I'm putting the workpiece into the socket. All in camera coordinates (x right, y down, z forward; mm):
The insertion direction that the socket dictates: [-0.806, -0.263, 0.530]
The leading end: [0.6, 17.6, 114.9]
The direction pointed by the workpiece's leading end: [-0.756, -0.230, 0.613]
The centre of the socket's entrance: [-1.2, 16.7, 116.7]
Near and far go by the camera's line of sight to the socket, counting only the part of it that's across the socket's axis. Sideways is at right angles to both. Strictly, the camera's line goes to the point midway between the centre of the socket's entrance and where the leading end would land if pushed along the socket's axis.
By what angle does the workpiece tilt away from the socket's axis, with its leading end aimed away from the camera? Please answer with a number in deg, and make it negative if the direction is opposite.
+5.9
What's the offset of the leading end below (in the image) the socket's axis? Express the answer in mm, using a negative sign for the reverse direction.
+0.4
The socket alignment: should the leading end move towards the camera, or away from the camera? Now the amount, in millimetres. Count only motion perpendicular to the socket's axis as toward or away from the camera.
Away, 0.4 mm
